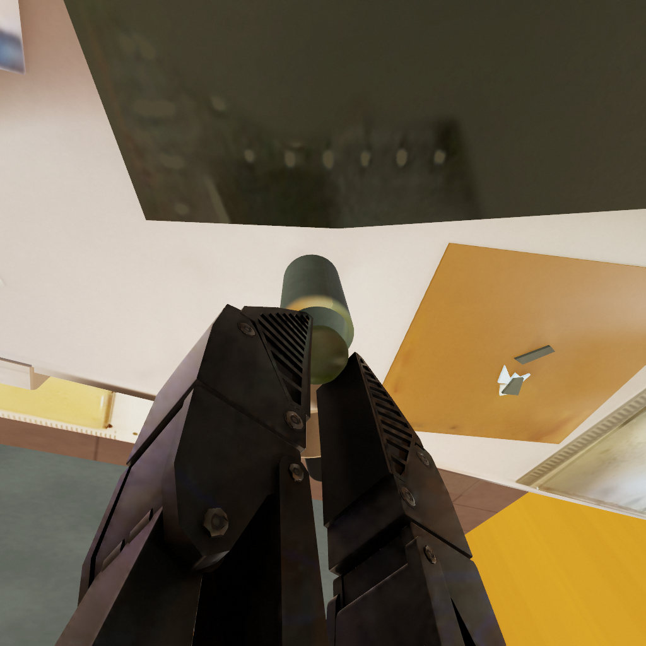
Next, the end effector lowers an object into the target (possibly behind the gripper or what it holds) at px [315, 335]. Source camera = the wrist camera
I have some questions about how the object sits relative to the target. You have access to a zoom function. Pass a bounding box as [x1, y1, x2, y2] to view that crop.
[230, 270, 370, 410]
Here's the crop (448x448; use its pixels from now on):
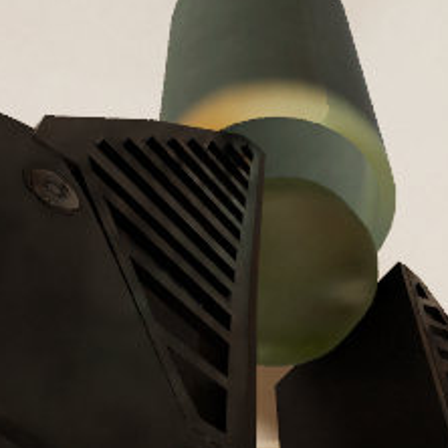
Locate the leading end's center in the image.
(277, 262)
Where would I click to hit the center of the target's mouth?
(274, 210)
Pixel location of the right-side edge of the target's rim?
(381, 201)
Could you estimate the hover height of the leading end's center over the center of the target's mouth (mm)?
12.8 mm
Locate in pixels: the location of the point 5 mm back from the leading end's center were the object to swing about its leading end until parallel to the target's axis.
(279, 285)
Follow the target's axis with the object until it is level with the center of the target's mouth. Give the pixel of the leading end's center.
(273, 211)
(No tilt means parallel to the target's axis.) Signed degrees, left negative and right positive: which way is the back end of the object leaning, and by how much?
+10.3°
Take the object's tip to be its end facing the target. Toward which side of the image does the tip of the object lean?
Left
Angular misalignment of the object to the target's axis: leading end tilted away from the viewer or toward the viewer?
away
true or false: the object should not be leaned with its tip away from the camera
true
